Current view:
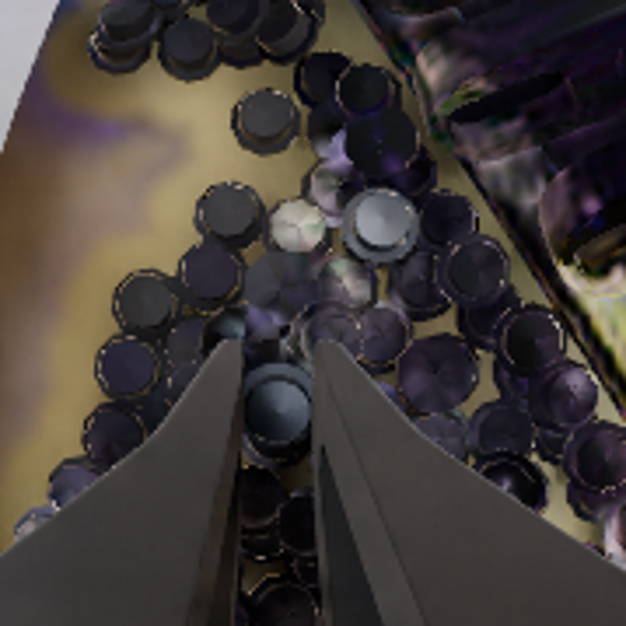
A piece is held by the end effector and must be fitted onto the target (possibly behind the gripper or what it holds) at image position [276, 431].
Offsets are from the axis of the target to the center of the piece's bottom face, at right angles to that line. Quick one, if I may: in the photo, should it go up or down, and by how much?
Down, 4.2 mm

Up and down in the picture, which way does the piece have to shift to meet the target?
Down

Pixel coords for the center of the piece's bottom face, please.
(277, 404)

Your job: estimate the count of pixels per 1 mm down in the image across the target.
6.1

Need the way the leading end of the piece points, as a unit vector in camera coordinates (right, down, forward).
[-0.03, 0.13, 0.99]

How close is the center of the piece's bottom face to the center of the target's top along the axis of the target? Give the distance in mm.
Can't tell exactly when looking along the axis: probably 2 to 16 mm. A side view would help.

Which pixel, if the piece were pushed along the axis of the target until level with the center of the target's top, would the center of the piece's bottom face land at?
(277, 406)

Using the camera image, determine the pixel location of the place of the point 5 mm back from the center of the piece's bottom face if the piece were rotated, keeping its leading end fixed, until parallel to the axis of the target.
(276, 402)
